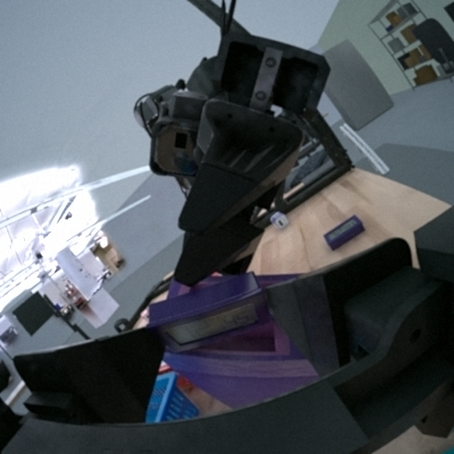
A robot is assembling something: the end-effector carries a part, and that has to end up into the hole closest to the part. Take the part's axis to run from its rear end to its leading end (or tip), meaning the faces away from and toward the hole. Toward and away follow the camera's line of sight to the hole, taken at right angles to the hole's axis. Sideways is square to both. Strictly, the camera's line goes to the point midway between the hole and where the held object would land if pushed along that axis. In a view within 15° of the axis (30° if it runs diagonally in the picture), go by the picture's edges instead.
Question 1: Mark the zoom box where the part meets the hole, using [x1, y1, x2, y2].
[110, 220, 280, 390]
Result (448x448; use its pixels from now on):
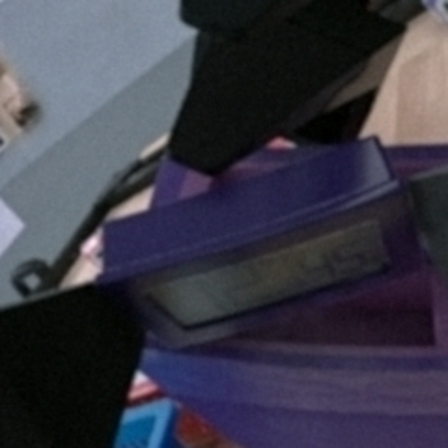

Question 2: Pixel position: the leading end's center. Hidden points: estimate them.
(287, 286)

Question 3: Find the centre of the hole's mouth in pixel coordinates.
(301, 307)

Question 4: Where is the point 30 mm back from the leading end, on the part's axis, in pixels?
(241, 216)

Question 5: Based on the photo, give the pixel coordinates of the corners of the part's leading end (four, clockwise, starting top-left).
(162, 292), (402, 216), (425, 271), (168, 349)

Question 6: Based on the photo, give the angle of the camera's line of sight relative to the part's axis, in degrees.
29 deg

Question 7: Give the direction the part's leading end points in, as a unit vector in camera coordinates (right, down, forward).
[0.24, 0.75, 0.62]

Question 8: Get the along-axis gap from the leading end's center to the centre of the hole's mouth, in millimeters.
6.2 mm

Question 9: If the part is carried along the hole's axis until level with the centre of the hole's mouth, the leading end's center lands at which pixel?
(293, 298)

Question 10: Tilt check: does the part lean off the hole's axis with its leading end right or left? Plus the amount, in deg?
right, 4 deg

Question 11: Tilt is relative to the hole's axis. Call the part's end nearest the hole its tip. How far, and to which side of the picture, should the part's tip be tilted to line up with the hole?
4° to the left

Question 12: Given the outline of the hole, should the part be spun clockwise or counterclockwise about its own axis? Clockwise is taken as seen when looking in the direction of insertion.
clockwise

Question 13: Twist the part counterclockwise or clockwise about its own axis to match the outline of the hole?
clockwise

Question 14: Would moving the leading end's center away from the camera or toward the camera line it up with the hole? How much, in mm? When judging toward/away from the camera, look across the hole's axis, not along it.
toward, 3.0 mm

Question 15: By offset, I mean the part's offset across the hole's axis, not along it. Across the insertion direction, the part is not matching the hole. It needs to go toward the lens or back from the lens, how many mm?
Toward the lens, 3.0 mm.
